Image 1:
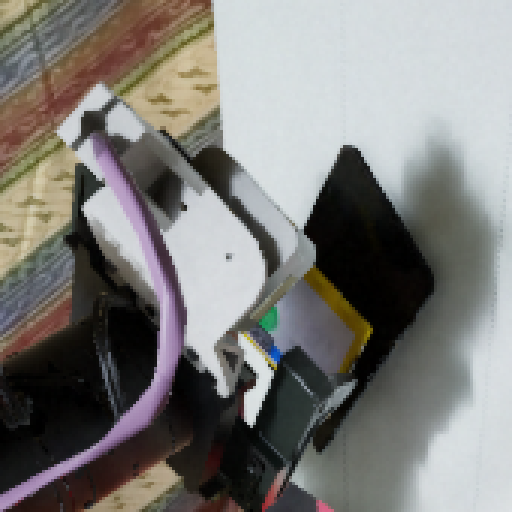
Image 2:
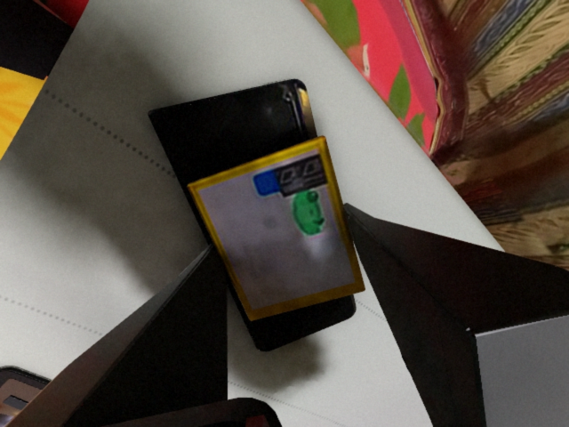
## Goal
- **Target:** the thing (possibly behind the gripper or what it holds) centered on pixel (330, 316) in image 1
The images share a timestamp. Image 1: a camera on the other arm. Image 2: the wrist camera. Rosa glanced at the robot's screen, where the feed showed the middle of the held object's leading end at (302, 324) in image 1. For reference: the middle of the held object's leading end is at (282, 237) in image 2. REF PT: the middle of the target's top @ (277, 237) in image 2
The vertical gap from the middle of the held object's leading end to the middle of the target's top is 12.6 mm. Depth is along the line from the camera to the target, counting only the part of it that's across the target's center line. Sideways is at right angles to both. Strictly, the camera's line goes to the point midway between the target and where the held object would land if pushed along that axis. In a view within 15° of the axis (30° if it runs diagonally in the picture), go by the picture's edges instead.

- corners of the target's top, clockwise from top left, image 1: (344, 135), (434, 286), (319, 456), (248, 339)
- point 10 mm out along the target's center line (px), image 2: (280, 245)
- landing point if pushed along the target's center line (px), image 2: (278, 228)
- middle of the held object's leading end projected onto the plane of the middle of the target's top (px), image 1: (324, 318)
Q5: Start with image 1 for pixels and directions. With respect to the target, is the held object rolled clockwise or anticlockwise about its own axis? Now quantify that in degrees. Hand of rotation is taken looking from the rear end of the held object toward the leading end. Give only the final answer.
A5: 2° anticlockwise
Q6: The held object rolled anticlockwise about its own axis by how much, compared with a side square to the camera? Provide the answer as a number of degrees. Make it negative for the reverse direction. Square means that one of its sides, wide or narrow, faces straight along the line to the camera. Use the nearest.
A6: 19
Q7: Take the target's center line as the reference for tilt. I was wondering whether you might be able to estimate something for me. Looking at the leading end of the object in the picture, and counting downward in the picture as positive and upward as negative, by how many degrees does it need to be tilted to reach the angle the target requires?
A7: +13°
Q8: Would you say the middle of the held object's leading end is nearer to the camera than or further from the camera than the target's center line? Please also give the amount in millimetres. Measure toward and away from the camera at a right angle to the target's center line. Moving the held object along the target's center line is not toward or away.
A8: 5.5 mm further
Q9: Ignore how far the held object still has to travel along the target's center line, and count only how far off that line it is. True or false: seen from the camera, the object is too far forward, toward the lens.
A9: False
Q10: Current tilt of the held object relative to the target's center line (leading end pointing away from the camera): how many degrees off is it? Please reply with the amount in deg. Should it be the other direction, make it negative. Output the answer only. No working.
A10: 2
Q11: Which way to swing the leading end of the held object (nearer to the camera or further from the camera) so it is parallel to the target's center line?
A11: nearer
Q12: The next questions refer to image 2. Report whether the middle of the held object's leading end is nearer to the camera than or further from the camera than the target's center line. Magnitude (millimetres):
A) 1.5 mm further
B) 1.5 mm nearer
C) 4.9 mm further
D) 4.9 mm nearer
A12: D
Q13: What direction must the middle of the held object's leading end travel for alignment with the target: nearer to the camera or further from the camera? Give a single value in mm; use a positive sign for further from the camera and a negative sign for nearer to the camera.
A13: 4.9
